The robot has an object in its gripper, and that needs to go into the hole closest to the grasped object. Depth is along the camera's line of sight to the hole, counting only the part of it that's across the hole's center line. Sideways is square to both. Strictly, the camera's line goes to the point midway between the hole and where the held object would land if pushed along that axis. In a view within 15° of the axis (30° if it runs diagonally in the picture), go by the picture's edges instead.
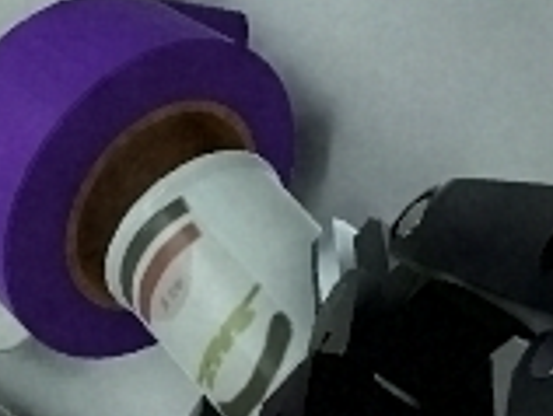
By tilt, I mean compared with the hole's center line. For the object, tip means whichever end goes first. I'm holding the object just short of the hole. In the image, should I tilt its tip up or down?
Down

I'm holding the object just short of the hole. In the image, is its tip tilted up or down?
Up

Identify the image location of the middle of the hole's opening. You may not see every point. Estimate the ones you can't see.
(168,209)

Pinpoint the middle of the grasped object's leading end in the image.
(192,230)

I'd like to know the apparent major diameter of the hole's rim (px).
214 px

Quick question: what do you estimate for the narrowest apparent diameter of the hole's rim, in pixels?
140 px

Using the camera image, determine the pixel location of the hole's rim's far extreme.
(219,247)

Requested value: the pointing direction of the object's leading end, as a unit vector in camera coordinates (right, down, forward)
[-0.61, -0.61, 0.50]

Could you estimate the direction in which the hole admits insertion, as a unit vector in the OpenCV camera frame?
[-0.69, -0.46, 0.56]

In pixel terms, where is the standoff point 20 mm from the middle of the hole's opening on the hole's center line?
(225,252)

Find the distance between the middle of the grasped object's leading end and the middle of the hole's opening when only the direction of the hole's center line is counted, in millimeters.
8 mm

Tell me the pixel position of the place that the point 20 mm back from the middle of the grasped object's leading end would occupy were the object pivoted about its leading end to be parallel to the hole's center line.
(252,274)

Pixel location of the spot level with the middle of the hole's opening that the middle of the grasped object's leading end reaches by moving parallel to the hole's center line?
(169,212)
